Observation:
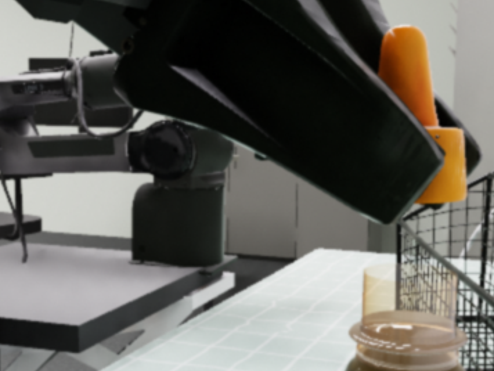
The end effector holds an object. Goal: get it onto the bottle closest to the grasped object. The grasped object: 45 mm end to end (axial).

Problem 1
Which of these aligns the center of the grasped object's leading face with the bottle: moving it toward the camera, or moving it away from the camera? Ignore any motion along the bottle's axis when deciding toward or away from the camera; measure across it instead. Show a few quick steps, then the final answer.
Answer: Bottom at (405, 198), bottle at (408, 322)
Gap along the axis ≈ 34.2 mm
Pushed straight on, it lands at (400, 327)
Its miss has a component of 5.1 px toward the camera
Scale that way ≈ 1.02 px/mm
Offset = 5.1 / 1.02 = 5.0 mm
Answer: Away
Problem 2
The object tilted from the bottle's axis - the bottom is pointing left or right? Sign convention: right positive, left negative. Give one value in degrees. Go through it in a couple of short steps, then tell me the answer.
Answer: Bottom at (405, 198)
30 mm back along its center line: (404, 82)
If it were straight, that would be at (409, 82)
The difference has a component of 5.1 px left
At about 3.91 px/mm, that's 5.1 / 3.91 = 1.3 mm
Its rear end leans asin(1.3 / 30) = 2° that way, so its bottom points right
Answer: +2
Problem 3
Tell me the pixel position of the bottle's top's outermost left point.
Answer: (360, 319)
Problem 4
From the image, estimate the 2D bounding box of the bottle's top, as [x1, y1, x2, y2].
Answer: [360, 310, 456, 336]
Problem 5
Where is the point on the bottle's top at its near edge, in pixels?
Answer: (407, 336)
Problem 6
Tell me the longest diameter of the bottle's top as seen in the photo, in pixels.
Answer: 96
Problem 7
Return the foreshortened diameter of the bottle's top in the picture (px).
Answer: 26
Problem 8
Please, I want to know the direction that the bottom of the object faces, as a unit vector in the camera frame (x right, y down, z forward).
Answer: [0.01, 1.00, 0.06]
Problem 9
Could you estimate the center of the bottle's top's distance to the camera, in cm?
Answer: 20.6 cm
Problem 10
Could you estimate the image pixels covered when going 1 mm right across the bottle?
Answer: 3.7
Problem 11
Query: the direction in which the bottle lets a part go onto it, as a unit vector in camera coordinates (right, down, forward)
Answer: [-0.03, 1.00, 0.10]
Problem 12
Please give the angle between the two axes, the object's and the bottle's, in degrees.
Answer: 3
